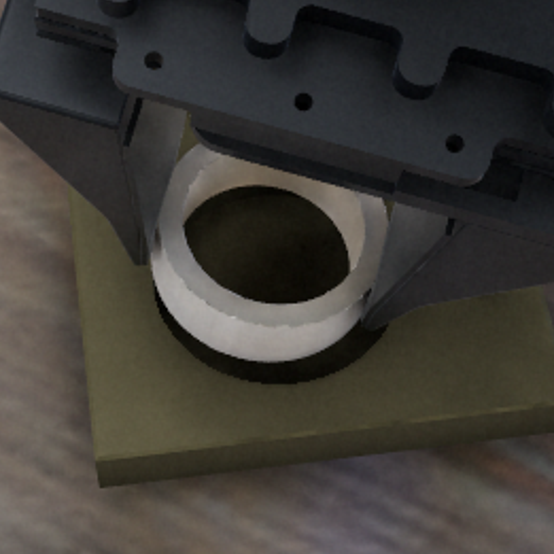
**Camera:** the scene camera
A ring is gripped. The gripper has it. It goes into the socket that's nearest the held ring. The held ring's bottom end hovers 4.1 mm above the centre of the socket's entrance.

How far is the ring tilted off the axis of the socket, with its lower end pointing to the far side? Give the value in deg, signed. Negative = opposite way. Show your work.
If it were straight, the ring would be seen about 30° from end-on
It's seen about 29° from end-on
Its top leans 30 - 29 = 1° to the near side, so its lower end points to the far side
Final answer: +1
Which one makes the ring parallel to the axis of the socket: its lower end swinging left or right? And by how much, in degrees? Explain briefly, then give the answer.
Lower end at (262, 261)
10 mm back along its center line: (270, 235)
If it were straight, that would be at (263, 233)
The difference has a component of 6.7 px right
At about 5.53 px/mm, that's 6.7 / 5.53 = 1.2 mm
Its top leans asin(1.2 / 10) = 7° that way, so its lower end points left
Final answer: 7° right
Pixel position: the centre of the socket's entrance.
(276, 273)
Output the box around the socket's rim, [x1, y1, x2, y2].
[152, 171, 399, 383]
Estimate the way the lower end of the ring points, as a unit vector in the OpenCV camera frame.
[-0.10, 0.49, 0.87]
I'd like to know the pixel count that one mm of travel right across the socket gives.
5.3
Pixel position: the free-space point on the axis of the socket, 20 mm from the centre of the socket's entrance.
(279, 217)
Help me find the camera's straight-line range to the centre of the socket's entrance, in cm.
32.1 cm
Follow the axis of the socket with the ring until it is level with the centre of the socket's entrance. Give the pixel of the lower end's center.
(262, 272)
